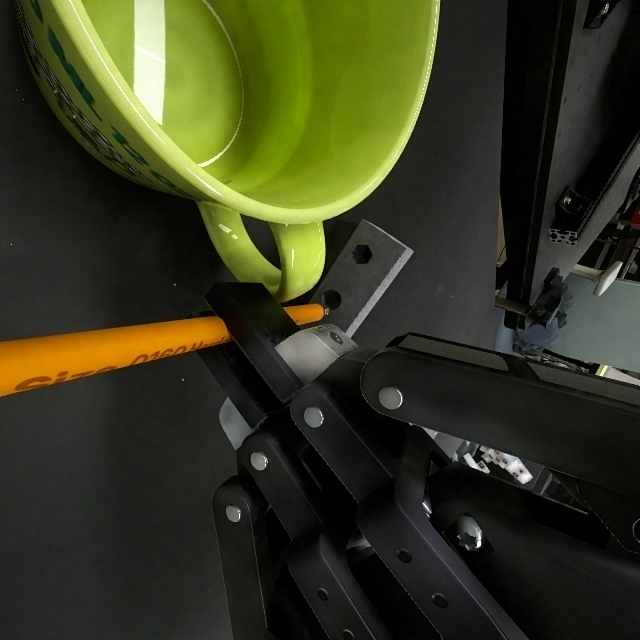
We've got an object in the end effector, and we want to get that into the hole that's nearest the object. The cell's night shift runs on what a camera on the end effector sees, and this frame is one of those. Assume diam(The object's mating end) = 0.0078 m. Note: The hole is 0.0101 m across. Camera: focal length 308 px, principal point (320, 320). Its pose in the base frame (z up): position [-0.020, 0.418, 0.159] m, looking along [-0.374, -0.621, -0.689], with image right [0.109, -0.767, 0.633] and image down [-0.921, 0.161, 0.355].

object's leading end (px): (325, 310)
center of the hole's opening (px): (331, 299)
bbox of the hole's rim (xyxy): [321, 289, 341, 310]
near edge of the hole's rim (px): (340, 296)
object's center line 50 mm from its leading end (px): (265, 321)
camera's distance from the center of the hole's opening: 15.1 cm
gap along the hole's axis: 2.5 mm
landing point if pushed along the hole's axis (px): (327, 309)
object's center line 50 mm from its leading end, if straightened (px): (275, 332)
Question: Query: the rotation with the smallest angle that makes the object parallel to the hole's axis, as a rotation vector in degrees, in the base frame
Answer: [5, -2, 2]
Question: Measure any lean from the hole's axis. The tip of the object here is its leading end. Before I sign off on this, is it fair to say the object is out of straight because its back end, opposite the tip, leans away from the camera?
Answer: Yes
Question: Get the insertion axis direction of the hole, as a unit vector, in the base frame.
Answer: [-0.14, -0.87, -0.47]
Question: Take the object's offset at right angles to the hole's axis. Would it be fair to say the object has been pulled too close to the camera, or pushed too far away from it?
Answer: pushed
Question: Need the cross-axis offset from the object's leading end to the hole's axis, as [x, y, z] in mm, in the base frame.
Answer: [5.0, -1.1, 0.6]
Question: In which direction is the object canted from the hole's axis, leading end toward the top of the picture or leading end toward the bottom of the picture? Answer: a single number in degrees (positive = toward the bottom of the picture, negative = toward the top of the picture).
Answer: 5
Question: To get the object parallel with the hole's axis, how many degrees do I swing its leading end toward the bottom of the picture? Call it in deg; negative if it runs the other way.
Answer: -5
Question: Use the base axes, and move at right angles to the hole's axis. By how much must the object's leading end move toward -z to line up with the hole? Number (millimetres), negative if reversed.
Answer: -0.6
